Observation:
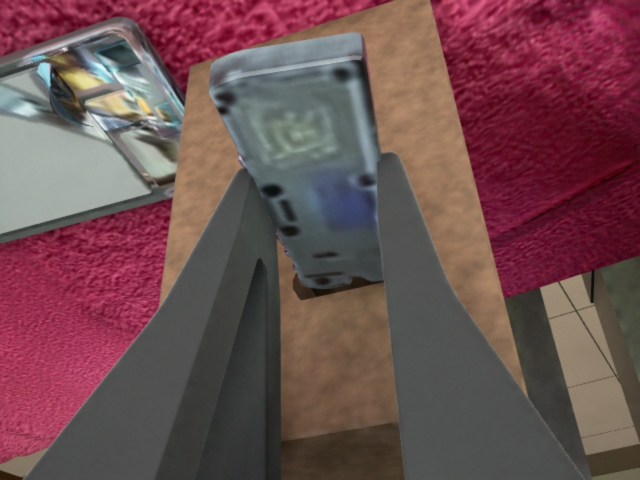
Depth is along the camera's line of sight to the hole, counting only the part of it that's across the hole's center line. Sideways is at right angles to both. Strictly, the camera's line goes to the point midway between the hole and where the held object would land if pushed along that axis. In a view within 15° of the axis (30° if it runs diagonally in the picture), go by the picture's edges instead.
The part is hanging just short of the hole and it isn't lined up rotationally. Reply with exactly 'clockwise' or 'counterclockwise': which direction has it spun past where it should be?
clockwise

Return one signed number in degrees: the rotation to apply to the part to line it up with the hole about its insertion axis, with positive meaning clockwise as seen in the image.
-3

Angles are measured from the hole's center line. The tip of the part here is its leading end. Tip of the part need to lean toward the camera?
Yes

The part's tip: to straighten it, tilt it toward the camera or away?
Toward, by 10°.

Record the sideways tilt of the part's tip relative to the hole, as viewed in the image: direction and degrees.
Left, 5°

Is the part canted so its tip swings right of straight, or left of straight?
Left

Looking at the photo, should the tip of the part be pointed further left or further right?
It should be pointed further right.

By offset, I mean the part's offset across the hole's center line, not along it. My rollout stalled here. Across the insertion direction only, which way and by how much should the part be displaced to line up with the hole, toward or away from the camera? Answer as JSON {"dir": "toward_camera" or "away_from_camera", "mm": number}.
{"dir": "away_from_camera", "mm": 2.0}
